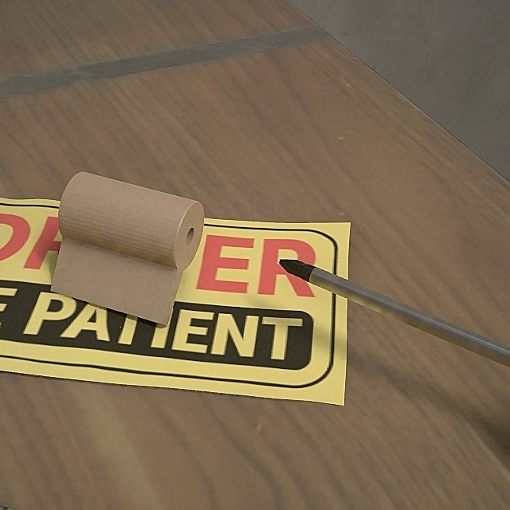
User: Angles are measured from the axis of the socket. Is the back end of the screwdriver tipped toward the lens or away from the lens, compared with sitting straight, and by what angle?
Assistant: Toward the lens, 11°
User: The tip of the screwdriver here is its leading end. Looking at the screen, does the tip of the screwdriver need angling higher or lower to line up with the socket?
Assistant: Lower
